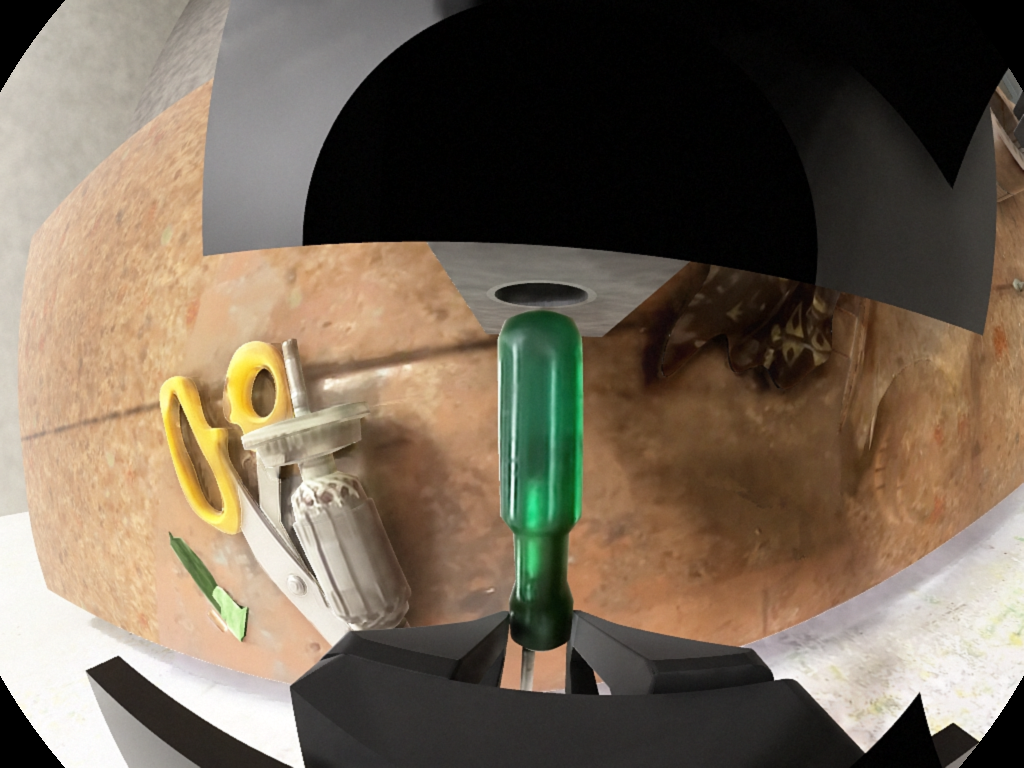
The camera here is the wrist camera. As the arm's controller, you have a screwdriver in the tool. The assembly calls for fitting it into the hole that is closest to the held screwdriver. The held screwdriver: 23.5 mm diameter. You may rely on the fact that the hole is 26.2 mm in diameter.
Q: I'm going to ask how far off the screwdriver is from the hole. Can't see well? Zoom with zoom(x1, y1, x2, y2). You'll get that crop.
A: zoom(300, 210, 690, 600)
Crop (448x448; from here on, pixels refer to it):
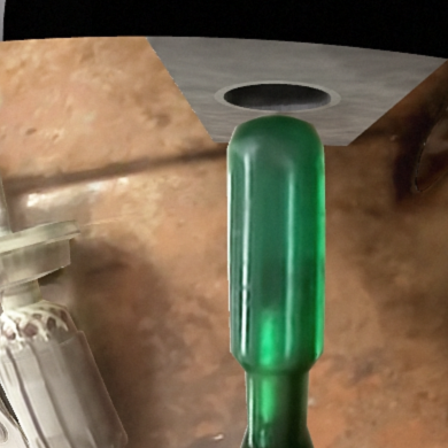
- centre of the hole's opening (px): (277, 98)
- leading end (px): (275, 117)
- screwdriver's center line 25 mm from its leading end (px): (276, 218)
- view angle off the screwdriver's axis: 76°
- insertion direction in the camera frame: [0.03, -1.00, 0.03]
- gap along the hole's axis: 4 mm
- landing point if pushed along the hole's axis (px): (275, 101)
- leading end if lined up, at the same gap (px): (277, 114)
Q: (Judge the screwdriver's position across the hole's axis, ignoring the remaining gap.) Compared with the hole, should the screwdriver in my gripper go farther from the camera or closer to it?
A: It should go closer to the camera.
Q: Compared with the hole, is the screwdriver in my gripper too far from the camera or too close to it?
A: It's too far from the camera.
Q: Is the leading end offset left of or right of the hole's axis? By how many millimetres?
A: 1 mm left
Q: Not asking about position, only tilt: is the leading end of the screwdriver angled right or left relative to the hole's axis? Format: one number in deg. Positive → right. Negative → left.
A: -2
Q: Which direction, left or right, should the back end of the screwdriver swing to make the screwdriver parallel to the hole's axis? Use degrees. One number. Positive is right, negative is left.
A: -2
